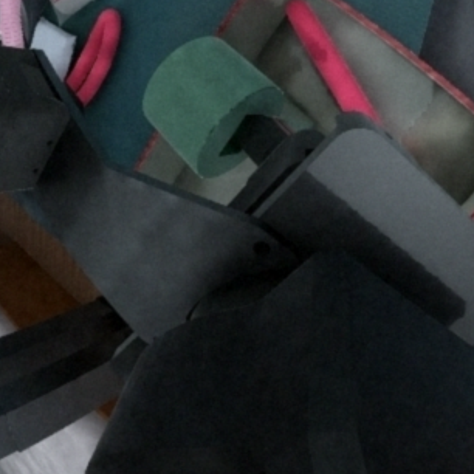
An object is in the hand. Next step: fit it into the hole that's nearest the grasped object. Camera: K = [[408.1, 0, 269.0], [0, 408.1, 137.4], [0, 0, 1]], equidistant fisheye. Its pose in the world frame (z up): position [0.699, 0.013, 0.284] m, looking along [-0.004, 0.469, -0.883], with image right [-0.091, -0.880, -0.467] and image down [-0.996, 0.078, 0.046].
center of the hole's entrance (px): (242, 135)
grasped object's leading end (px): (254, 124)
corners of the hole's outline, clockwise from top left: (246, 114), (266, 114), (239, 153), (217, 156)
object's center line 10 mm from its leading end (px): (267, 139)
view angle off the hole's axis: 68 degrees
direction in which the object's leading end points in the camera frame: [-0.64, -0.70, 0.31]
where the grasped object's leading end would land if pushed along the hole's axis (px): (253, 123)
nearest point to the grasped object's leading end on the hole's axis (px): (244, 136)
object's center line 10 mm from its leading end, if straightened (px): (269, 138)
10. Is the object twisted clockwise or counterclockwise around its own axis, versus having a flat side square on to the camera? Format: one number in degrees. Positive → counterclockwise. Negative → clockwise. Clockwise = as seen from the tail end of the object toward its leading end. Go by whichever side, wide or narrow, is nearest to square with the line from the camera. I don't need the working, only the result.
+19
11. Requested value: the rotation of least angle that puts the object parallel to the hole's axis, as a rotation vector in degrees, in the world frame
[0, 0, 5]
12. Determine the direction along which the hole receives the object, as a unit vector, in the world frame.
[0.70, 0.71, 0.00]
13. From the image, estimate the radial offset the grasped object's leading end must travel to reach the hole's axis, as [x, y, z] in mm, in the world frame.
[-5.2, 5.1, 2.6]
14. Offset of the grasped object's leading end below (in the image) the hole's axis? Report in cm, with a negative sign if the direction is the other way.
-0.77
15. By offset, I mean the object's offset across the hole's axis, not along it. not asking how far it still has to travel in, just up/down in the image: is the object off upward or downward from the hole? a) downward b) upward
b
